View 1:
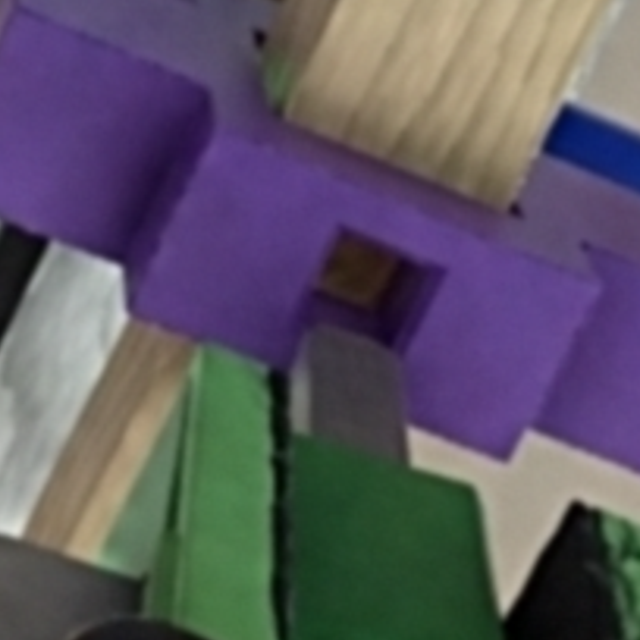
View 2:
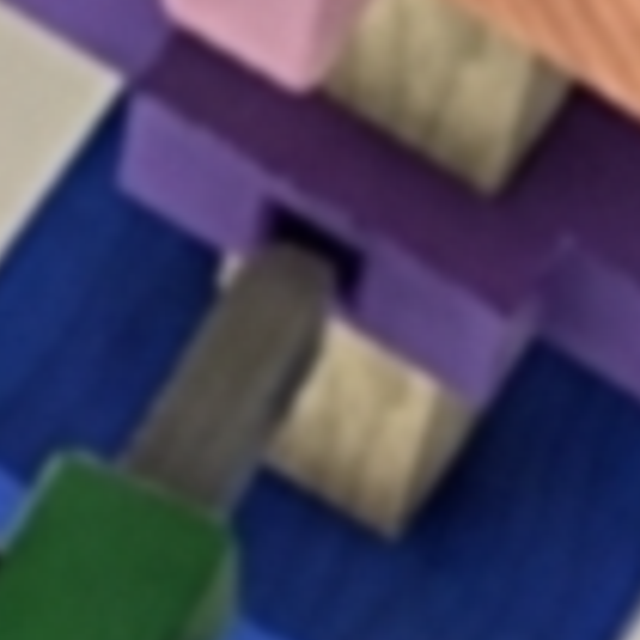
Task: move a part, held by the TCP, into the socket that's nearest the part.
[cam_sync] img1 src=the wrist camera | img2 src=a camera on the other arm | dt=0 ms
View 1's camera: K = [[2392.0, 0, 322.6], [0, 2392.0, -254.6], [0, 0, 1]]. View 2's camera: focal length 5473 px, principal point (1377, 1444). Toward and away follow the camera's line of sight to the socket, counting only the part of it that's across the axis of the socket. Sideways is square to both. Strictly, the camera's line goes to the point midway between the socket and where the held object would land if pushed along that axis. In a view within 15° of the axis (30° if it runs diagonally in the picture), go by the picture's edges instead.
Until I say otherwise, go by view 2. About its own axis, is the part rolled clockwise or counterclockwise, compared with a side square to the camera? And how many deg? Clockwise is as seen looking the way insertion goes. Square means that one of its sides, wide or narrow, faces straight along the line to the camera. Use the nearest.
Unclear from this view: probably between 4 degrees counterclockwise and 33 degrees counterclockwise. A closer look or another angle would help.
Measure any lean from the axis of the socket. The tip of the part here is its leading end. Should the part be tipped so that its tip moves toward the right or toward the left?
Its tip should move toward the right.
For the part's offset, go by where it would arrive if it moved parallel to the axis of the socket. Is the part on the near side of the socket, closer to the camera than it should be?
Yes
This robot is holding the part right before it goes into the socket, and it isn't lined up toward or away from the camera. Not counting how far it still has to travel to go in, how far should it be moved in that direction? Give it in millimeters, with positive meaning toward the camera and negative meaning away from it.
-4 mm
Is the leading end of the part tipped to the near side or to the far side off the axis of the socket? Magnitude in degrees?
far side, 4 degrees
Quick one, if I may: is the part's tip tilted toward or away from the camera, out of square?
Away
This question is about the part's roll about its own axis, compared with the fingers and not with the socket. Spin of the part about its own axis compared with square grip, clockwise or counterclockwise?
counterclockwise
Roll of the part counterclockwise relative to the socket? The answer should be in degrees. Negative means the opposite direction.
7
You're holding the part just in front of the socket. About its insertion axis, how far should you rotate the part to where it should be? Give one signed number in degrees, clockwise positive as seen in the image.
+7°
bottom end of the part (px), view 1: (336, 357)
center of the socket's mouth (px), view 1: (365, 299)
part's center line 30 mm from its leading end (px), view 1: (346, 560)
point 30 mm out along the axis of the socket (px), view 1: (417, 482)
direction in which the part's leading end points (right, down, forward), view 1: [-0.02, -0.22, 0.97]
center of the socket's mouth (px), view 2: (310, 252)
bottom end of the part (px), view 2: (306, 266)
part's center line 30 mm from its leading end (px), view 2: (143, 545)
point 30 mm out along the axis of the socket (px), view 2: (124, 522)
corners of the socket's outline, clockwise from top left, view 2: (267, 197), (365, 257), (353, 306), (257, 247)
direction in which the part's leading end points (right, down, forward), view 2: [0.37, -0.84, 0.39]
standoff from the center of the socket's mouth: 3 mm
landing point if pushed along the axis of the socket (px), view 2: (326, 236)
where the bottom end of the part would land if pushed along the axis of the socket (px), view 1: (332, 339)
